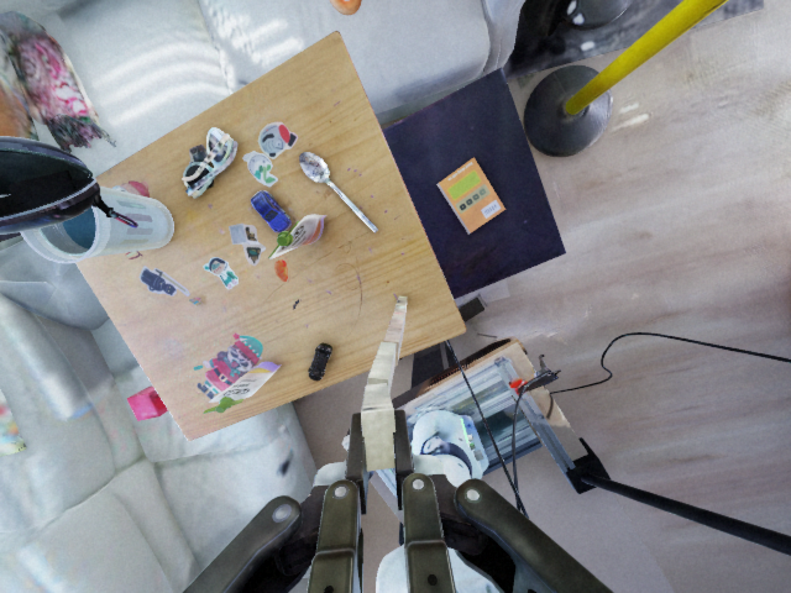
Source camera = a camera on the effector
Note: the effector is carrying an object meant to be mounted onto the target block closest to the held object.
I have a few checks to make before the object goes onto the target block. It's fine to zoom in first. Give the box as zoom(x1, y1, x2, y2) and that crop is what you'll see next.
zoom(200, 333, 460, 593)
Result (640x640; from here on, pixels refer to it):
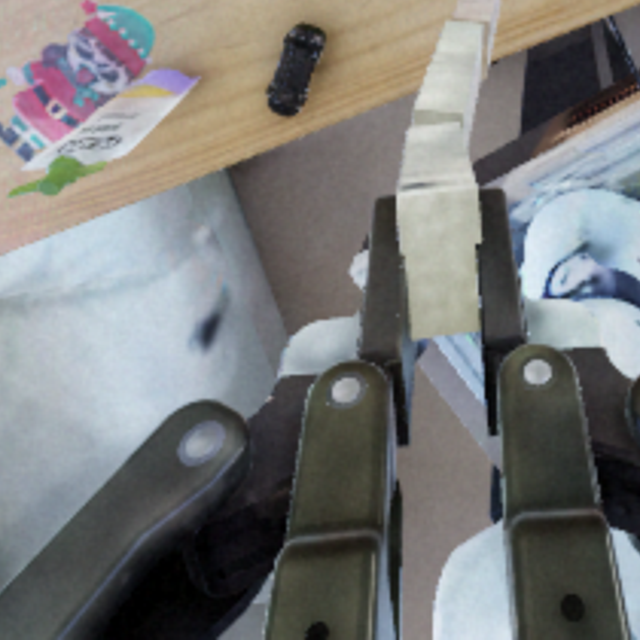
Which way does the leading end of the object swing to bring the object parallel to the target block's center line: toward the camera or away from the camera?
toward
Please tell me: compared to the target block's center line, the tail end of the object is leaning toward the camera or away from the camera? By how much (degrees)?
20° toward
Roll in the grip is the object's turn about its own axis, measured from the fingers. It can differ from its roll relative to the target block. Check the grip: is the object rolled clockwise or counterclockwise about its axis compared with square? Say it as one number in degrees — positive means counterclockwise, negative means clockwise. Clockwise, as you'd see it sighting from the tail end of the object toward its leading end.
2
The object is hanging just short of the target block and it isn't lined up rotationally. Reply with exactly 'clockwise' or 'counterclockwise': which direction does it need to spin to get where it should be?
clockwise
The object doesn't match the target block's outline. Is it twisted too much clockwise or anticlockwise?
anticlockwise
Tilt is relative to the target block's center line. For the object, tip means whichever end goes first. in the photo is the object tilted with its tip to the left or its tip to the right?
left
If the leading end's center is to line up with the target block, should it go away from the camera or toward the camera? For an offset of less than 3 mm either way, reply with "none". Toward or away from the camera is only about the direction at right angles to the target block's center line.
none
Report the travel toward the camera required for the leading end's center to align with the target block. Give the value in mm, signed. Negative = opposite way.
1.4
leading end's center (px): (437, 169)
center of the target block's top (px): (436, 150)
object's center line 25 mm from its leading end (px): (438, 193)
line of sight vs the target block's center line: 31°
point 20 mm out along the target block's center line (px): (425, 189)
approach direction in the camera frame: [0.08, -0.20, 0.98]
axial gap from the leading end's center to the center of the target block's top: 7.3 mm
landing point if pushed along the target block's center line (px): (440, 155)
